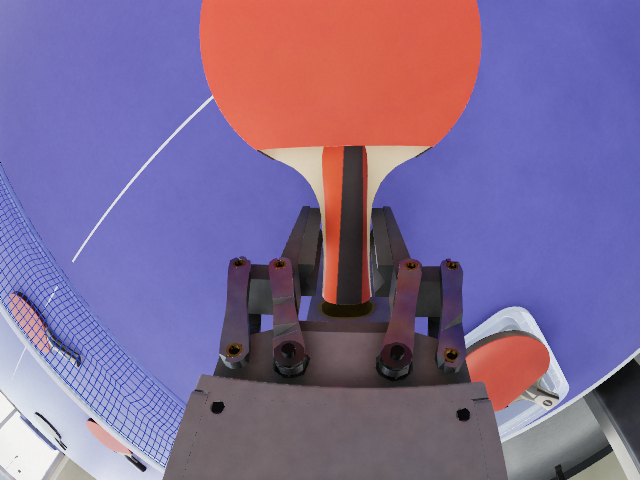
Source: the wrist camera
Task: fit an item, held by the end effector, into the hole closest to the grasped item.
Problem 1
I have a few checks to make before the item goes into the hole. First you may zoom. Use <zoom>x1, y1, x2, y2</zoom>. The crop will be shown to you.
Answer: <zoom>200, 100, 470, 370</zoom>
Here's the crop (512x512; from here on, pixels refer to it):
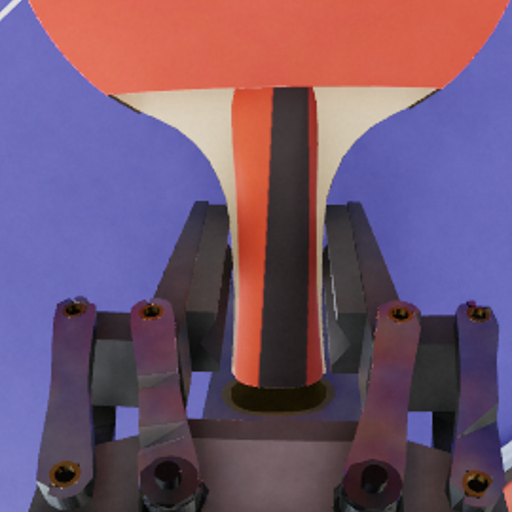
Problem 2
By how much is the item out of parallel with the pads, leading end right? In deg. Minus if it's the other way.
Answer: 1
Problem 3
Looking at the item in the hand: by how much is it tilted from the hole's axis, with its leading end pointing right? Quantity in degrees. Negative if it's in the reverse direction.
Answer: -1
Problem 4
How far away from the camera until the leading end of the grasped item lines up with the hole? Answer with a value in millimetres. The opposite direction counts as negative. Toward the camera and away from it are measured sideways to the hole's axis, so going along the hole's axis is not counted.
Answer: -0.1
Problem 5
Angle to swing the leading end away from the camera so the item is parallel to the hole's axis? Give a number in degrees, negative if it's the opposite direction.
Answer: -6
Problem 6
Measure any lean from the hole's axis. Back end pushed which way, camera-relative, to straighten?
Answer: Away from the camera.
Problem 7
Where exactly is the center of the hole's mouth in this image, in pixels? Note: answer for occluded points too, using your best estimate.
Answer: (278, 392)
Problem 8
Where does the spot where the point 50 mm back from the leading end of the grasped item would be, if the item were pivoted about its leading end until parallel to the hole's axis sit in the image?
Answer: (274, 241)
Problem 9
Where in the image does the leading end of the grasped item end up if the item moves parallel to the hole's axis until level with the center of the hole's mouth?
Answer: (279, 392)
